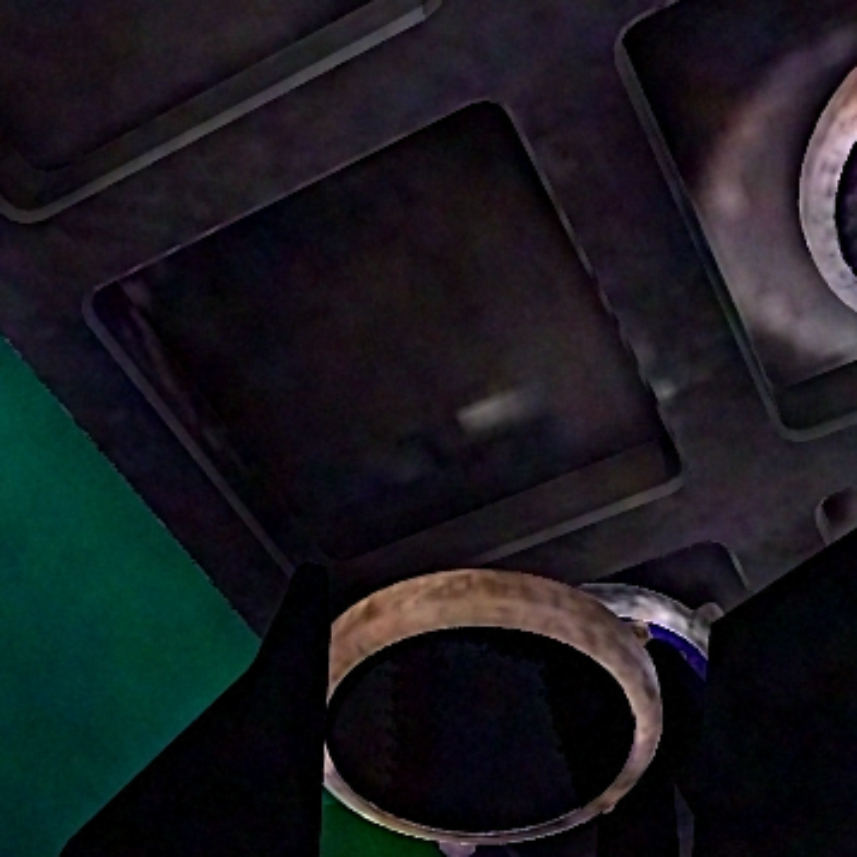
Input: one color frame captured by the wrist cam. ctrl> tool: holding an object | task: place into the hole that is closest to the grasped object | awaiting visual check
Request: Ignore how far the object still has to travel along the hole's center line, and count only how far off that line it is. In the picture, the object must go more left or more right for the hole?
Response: More left
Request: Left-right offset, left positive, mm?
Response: -10.6 mm
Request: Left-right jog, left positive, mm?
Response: 10.6 mm
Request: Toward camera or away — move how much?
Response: 21.3 mm toward the camera.
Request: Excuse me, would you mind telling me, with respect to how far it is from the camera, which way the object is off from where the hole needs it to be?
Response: Too far from the camera
